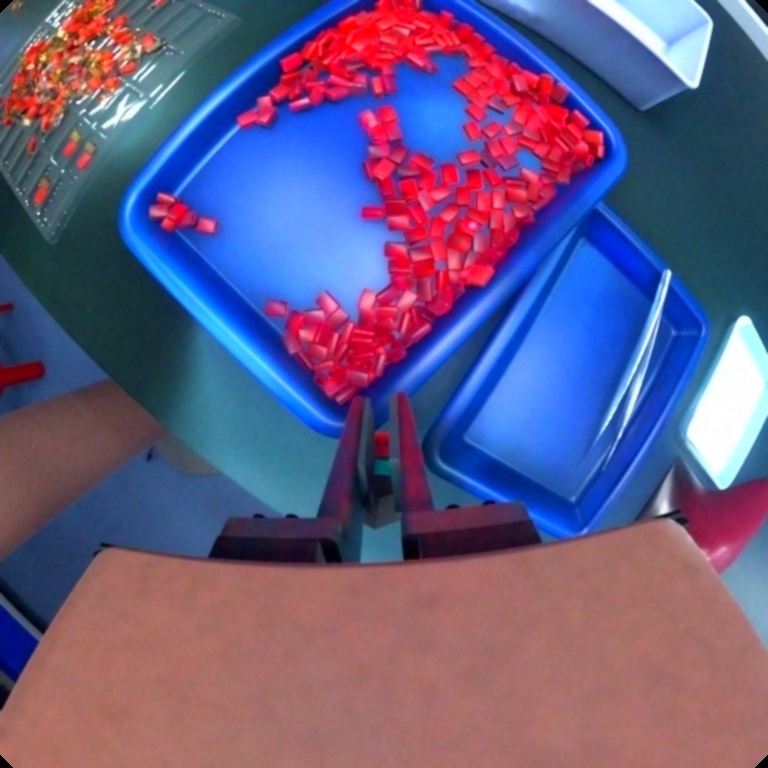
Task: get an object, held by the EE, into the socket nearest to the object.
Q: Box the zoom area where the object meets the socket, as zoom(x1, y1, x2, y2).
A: zoom(350, 400, 450, 500)
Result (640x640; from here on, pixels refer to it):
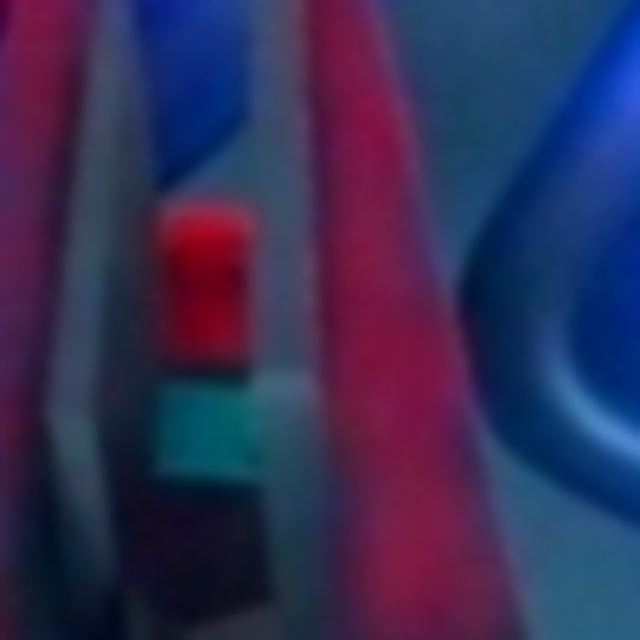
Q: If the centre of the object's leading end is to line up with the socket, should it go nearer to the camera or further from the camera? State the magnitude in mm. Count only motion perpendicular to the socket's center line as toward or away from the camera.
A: 0.3 mm nearer
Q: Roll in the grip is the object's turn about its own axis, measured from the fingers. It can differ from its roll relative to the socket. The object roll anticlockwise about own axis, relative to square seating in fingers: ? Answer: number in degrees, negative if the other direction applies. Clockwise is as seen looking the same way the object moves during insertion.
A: 0.0
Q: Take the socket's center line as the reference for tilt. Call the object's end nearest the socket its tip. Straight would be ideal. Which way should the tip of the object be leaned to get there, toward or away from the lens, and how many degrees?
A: Toward the lens, 16.0°
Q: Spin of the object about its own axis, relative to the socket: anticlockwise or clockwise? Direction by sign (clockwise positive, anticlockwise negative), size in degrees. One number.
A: -3.0
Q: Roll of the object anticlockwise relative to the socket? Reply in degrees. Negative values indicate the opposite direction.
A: 3.0
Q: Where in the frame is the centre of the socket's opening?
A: [191, 429]
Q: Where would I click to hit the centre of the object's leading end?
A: [211, 333]
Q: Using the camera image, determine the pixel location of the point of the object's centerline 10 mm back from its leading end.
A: [225, 243]
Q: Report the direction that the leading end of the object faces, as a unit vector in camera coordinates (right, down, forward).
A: [-0.10, 0.71, 0.70]
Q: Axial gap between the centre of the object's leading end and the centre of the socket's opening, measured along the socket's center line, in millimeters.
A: 8.5 mm
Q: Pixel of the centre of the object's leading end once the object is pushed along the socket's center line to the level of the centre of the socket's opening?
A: [197, 428]
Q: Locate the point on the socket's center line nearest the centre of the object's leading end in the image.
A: [204, 335]
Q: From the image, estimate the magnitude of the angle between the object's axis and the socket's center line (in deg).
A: 16.0
